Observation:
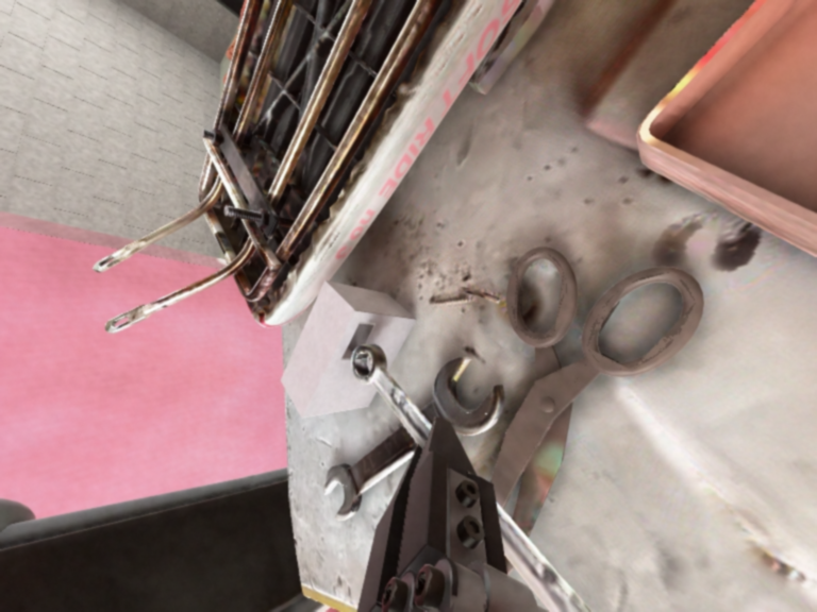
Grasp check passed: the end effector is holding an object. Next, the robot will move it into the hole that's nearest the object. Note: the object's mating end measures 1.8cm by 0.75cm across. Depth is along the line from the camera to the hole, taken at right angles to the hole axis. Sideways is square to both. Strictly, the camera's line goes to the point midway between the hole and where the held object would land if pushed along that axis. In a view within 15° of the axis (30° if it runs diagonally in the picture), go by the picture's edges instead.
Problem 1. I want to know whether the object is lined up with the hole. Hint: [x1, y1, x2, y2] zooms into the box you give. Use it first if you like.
[310, 250, 490, 430]
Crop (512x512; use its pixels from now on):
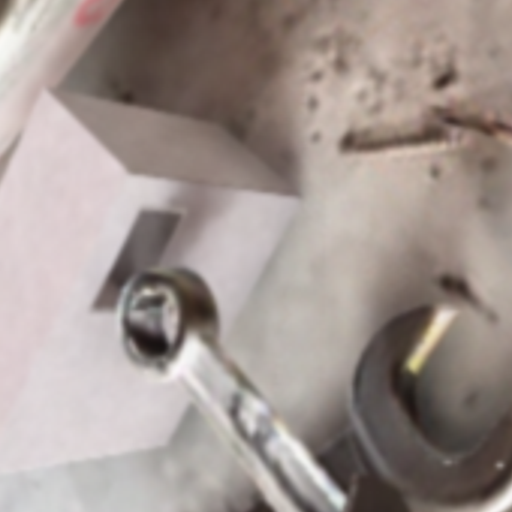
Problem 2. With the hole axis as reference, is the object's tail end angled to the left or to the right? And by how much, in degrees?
1° left
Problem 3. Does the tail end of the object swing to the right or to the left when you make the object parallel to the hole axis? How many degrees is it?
1° right
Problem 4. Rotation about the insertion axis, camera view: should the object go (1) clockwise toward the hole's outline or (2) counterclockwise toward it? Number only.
1
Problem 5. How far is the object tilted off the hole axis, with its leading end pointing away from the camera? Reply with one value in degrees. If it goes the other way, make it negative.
-2
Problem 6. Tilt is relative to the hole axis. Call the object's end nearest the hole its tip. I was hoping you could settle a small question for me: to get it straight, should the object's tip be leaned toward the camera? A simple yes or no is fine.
No
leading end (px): (139, 288)
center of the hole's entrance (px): (137, 260)
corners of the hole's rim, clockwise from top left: (140, 209), (183, 213), (135, 308), (91, 308)
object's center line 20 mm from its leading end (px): (205, 367)
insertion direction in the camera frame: [-0.62, -0.51, 0.60]
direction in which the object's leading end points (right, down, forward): [-0.61, -0.54, 0.58]
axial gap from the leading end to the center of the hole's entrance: 4 mm
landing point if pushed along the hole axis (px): (127, 273)
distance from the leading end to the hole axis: 3 mm
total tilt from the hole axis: 2°
